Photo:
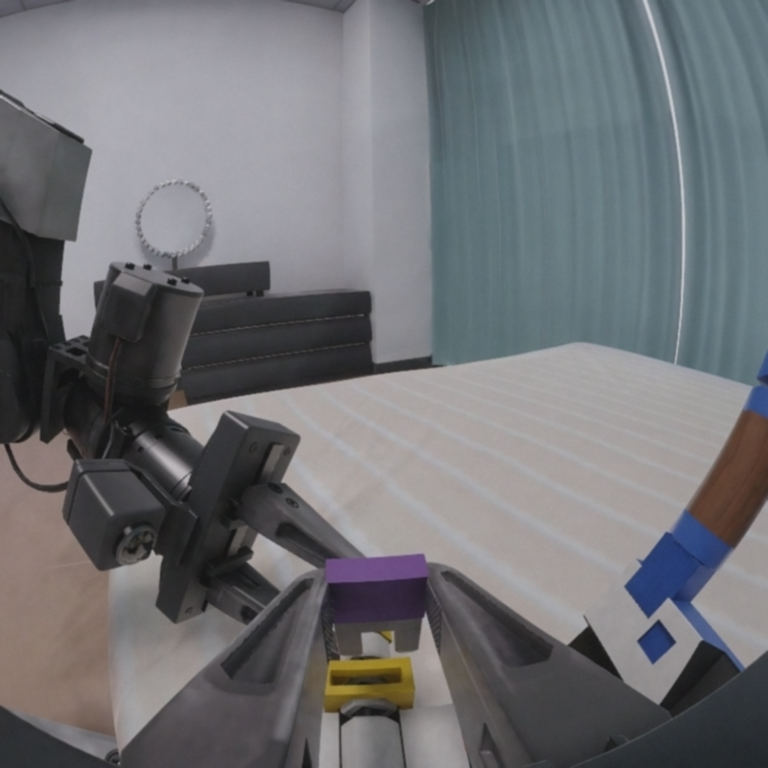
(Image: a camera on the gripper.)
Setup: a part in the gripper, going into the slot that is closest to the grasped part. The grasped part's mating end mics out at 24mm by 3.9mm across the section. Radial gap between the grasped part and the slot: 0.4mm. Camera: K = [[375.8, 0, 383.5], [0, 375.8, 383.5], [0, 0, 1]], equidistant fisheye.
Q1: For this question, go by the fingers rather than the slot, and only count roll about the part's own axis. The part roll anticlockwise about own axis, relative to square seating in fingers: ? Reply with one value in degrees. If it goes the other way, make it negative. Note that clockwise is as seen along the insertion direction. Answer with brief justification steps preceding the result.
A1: Across its leading end, its midline runs from [342, 654] to [414, 649]
Square in the fingers, that would run from [342, 653] to [414, 650]
So it's rolled about 1° anticlockwise
Final answer: 1

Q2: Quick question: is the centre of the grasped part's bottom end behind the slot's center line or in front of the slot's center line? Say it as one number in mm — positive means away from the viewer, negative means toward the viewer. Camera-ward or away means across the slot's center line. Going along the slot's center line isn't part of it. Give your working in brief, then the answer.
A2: Leading end at [378, 652], slot at [366, 677]
Gap along the axis ≈ 17.8 mm
Pushed straight in, it lands at [379, 677]
Its miss has a component of 1.3 px toward the viewer
Scale that way ≈ 2.33 px/mm
Offset = 1.3 / 2.33 = 0.6 mm
Final answer: -0.6

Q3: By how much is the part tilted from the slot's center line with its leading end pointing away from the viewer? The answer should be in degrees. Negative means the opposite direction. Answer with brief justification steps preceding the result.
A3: If it were straight, the part would be seen about 32° from end-on
It's seen about 29° from end-on
Its rear end leans 32 - 29 = 3° toward the viewer, so its leading end points away from the viewer
Final answer: 3

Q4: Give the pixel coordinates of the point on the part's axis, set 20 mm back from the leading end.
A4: [377, 619]

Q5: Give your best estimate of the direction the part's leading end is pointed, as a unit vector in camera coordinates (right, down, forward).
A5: [0.00, 0.94, 0.35]

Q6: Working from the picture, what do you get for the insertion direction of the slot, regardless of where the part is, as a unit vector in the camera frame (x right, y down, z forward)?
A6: [0.01, 0.96, 0.29]

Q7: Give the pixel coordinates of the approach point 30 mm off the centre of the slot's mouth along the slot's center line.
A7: [362, 630]

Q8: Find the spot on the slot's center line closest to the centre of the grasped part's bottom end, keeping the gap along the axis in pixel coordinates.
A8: [363, 651]

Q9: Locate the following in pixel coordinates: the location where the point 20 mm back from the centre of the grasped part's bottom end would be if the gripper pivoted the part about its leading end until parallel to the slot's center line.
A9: [377, 616]
